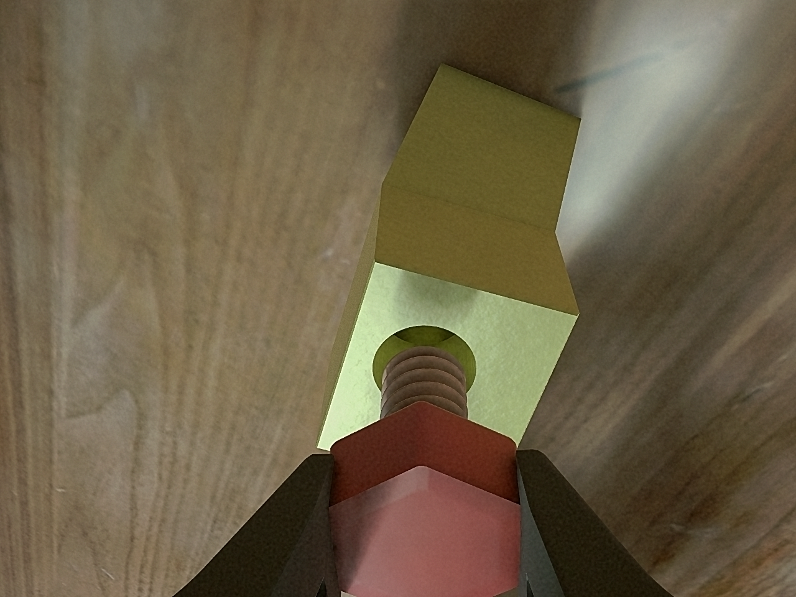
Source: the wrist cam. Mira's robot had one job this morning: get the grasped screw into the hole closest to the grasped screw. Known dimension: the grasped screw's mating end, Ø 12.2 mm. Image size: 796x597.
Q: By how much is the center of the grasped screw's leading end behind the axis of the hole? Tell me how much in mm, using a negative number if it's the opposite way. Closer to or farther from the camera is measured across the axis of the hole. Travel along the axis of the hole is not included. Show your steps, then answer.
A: Leading end at [423, 376], hole at [424, 369]
Gap along the axis ≈ 9.8 mm
Pushed straight in, it lands at [423, 340]
Its miss has a component of 29.2 px toward the viewer
Scale that way ≈ 5.27 px/mm
Offset = 29.2 / 5.27 = 5.5 mm
Answer: -5.5

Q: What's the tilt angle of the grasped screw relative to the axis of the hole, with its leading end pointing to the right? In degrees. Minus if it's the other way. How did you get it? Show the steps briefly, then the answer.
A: Leading end at [423, 376]
30 mm back along its center line: [424, 528]
If it were straight, that would be at [424, 524]
The difference has a component of 0.4 px to the right
At about 8.52 px/mm, that's 0.4 / 8.52 = 0.0 mm
Its back end leans asin(0.0 / 30) = 0° that way
Answer: 0

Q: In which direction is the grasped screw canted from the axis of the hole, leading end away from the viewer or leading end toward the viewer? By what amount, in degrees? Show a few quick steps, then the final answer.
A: If it were straight, the grasped screw would be seen about 35° from end-on
It's seen about 36° from end-on
Its back end leans 36 - 35 = 1° away from the viewer, so its leading end points toward the viewer
Answer: toward, 1°

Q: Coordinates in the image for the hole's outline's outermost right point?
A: [476, 369]

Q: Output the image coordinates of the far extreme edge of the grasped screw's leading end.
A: [423, 409]

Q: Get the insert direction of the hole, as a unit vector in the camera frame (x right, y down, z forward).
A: [0.02, -0.50, 0.87]

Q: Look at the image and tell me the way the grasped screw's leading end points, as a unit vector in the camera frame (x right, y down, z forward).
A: [0.02, -0.52, 0.85]

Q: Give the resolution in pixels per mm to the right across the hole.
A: 6.3
